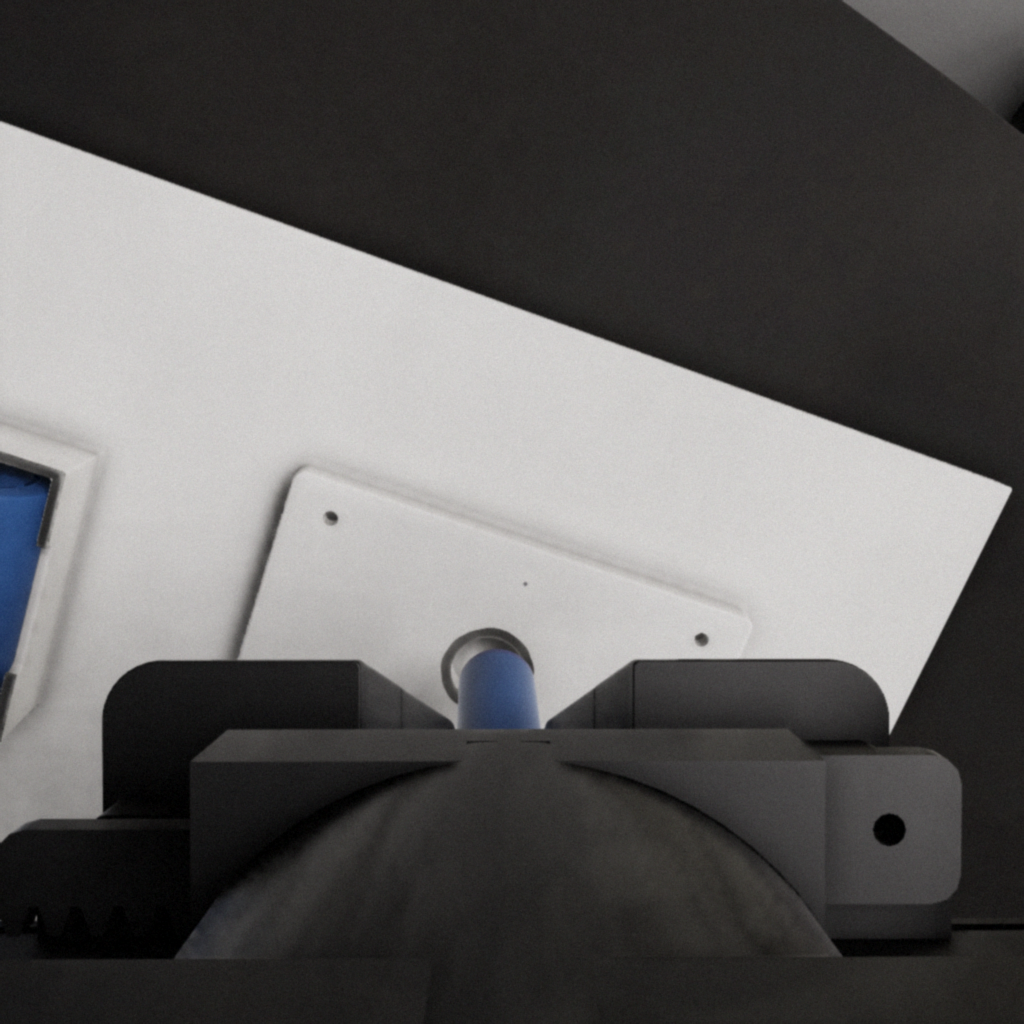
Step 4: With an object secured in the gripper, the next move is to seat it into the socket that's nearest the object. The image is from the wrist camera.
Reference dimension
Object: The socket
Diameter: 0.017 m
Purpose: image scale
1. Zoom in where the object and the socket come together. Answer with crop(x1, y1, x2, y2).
crop(390, 540, 660, 810)
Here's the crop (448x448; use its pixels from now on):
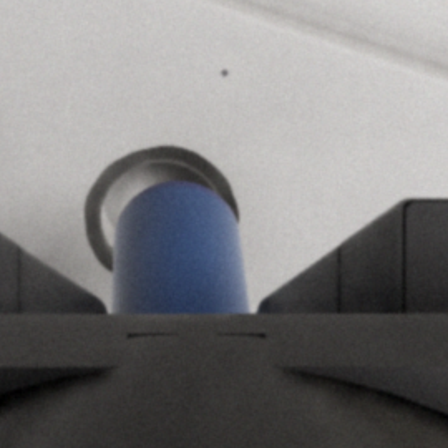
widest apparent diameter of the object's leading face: 126 px
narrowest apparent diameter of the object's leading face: 115 px
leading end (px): (177, 237)
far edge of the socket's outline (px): (162, 273)
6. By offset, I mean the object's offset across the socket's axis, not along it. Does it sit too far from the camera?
No.
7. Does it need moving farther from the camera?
Yes.
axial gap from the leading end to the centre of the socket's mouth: 22.1 mm
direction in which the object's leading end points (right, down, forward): [-0.03, -0.24, 0.97]
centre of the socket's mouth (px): (161, 218)
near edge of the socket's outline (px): (160, 161)
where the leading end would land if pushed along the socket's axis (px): (175, 169)
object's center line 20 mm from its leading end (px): (179, 309)
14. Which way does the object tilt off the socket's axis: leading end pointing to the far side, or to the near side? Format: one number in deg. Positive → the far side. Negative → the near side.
1
